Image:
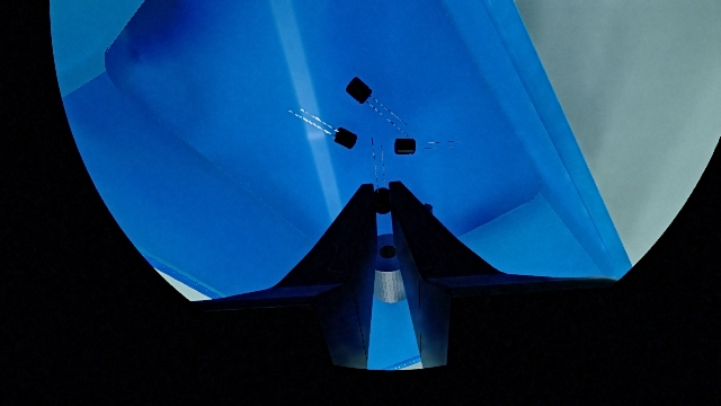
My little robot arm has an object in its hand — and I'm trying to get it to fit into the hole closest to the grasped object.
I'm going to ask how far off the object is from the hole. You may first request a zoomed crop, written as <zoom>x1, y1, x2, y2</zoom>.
<zoom>280, 130, 450, 300</zoom>
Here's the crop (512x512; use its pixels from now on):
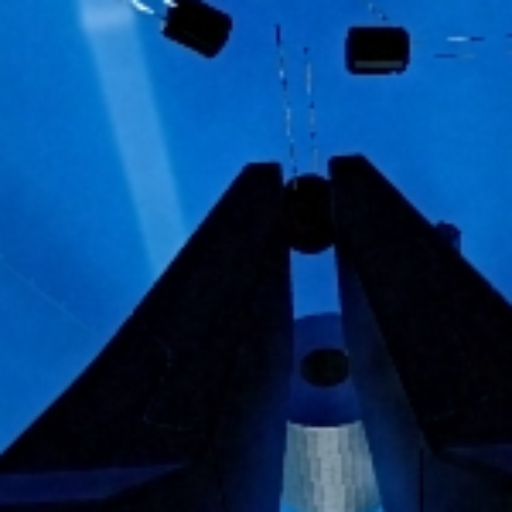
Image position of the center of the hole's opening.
(325, 367)
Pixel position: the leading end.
(312, 240)
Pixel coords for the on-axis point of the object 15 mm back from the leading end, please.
(302, 136)
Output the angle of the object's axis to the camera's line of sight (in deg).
51.7
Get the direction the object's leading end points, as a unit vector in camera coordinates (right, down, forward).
[0.12, 0.79, 0.60]
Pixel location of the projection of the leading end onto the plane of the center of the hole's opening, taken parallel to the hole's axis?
(327, 379)
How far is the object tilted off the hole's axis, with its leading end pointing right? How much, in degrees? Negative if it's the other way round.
-0.6
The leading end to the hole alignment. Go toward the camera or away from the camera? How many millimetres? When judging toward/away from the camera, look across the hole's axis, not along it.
2 mm away
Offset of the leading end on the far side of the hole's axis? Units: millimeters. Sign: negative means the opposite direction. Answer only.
-2
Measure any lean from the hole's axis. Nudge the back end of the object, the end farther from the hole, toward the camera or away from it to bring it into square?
Toward the camera
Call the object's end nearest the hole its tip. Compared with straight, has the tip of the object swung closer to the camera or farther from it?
closer
